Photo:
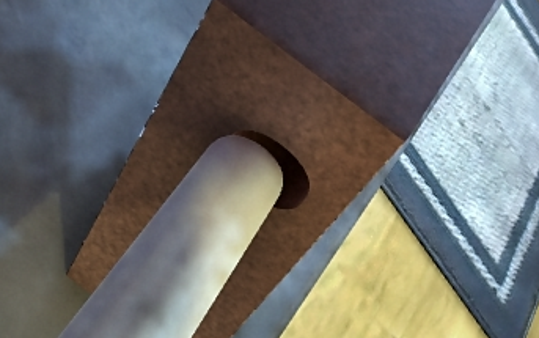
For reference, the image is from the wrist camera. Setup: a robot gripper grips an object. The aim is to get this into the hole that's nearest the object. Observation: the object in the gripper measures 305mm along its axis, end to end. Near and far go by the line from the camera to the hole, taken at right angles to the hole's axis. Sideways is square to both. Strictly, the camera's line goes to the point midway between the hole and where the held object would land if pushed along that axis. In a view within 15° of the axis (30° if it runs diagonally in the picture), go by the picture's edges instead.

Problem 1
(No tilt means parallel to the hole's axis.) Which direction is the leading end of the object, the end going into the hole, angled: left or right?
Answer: left

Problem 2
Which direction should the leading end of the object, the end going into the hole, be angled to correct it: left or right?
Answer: right

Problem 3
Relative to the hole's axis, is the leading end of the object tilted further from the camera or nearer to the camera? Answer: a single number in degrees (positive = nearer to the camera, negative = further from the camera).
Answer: -9

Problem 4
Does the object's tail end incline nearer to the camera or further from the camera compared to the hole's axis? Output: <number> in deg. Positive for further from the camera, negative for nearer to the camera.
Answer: -9

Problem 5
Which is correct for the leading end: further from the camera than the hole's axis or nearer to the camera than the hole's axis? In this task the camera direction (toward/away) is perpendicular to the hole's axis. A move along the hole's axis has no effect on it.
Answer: nearer

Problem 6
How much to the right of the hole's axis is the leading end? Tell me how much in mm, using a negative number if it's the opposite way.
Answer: -2

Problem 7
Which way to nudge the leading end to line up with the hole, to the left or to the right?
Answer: right
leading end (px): (252, 159)
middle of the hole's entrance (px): (265, 170)
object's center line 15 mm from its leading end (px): (209, 221)
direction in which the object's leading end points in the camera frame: [0.37, -0.57, 0.73]
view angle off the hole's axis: 45 degrees
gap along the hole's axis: 1 mm
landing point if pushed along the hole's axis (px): (256, 153)
